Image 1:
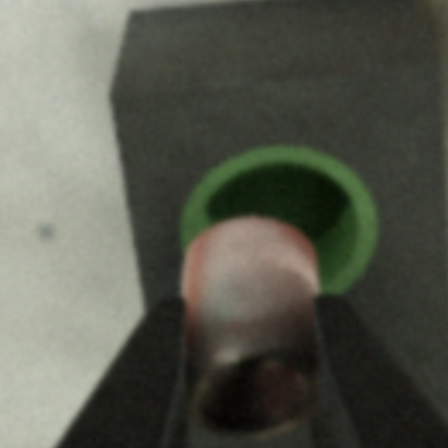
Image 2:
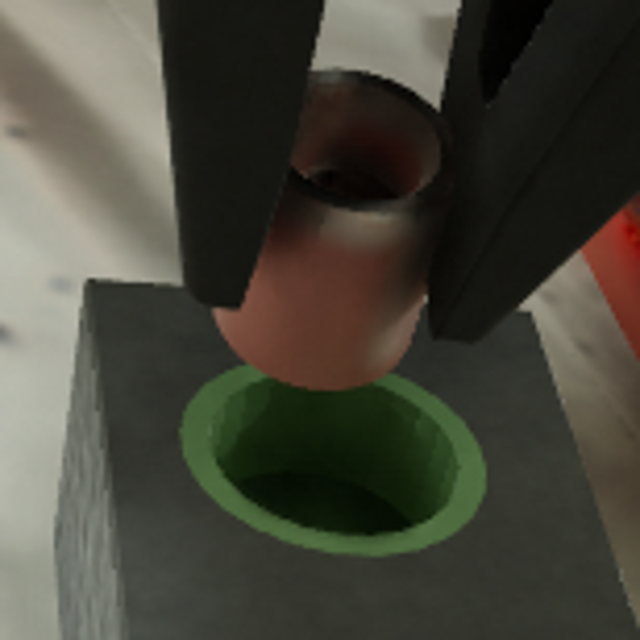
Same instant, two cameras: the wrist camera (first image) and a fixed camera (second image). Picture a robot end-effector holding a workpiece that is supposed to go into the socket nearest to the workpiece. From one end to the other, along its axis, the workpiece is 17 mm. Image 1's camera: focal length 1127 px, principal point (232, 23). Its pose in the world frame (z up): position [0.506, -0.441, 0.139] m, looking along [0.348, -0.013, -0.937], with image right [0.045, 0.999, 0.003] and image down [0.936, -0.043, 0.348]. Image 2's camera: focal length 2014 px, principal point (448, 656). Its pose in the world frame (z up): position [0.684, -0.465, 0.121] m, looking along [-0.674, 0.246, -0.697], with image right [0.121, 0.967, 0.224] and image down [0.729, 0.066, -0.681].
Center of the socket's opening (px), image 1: (278, 231)
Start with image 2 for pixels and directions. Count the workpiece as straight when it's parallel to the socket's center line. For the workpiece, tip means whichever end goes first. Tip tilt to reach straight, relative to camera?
12° toward the camera.
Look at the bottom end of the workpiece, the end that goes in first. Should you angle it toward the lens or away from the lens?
toward
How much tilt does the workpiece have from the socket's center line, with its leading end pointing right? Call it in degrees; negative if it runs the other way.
-3
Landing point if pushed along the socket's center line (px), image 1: (248, 215)
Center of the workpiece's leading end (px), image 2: (312, 312)
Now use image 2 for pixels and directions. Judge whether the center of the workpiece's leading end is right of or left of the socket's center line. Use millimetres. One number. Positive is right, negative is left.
-4
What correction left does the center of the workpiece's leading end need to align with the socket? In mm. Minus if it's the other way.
-4
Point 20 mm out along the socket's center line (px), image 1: (287, 338)
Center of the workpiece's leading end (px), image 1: (250, 265)
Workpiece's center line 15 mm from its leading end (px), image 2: (357, 158)
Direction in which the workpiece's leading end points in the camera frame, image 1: [-0.01, -0.54, 0.84]
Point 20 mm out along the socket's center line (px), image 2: (391, 221)
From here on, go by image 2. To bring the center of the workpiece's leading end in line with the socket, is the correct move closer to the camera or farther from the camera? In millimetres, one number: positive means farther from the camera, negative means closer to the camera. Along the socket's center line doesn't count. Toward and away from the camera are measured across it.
-1
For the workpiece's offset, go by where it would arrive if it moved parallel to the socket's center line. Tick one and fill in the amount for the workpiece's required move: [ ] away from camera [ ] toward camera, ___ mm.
Toward camera, 1 mm
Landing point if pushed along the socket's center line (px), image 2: (287, 425)
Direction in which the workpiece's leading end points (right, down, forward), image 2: [-0.24, 0.51, 0.83]
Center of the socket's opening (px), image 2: (335, 450)
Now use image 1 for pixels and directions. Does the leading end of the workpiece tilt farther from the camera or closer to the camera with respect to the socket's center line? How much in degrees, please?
Closer, 13 degrees
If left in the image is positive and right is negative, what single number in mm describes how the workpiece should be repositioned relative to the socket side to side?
-3 mm
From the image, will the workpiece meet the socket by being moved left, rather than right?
No
